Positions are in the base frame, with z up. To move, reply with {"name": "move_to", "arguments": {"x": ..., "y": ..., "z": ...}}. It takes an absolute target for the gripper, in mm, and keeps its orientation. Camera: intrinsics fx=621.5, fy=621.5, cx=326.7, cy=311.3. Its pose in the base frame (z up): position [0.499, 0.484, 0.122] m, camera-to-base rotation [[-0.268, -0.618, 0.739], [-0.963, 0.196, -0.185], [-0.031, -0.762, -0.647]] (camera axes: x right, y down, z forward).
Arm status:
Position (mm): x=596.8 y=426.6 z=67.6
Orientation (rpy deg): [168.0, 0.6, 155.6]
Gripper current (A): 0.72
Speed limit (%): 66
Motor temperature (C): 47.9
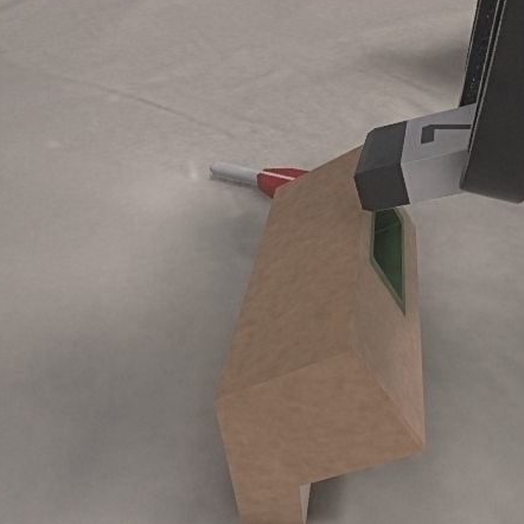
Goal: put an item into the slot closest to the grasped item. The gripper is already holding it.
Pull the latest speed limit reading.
66%
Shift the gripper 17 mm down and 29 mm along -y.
{"name": "move_to", "arguments": {"x": 596.8, "y": 397.6, "z": 50.6}}
